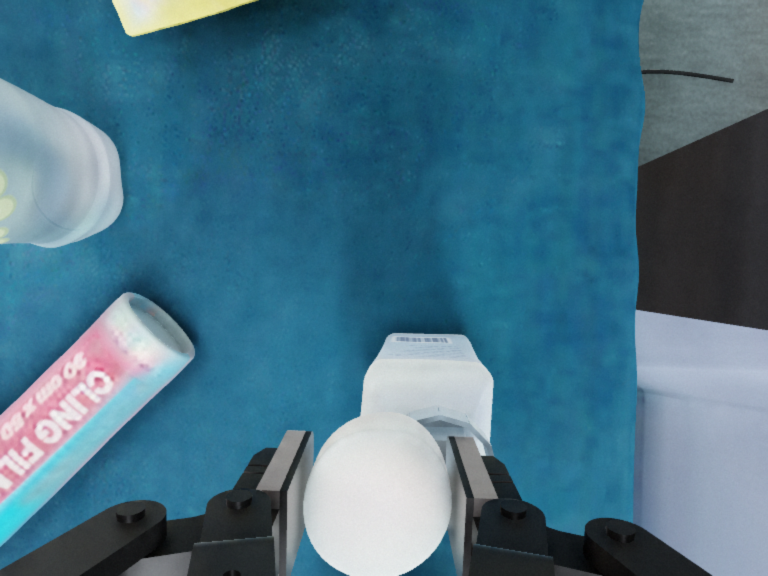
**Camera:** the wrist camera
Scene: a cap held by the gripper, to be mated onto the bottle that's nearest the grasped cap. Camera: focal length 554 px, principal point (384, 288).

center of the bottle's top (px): (438, 474)
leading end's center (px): (379, 480)
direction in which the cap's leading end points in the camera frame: [0.02, -0.01, 1.00]
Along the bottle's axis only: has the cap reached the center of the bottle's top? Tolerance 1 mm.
no
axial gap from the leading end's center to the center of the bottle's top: 0.0062 m
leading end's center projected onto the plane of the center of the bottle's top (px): (380, 472)
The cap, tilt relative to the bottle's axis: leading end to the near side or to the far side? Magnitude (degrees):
1.0 degrees to the far side
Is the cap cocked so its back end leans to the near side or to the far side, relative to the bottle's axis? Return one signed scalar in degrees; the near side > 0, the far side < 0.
1.0
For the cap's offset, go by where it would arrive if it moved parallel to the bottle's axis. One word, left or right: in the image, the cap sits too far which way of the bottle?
left
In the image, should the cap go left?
No
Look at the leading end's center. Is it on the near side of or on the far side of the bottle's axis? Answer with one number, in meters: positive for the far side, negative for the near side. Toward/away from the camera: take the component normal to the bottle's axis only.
-0.0012
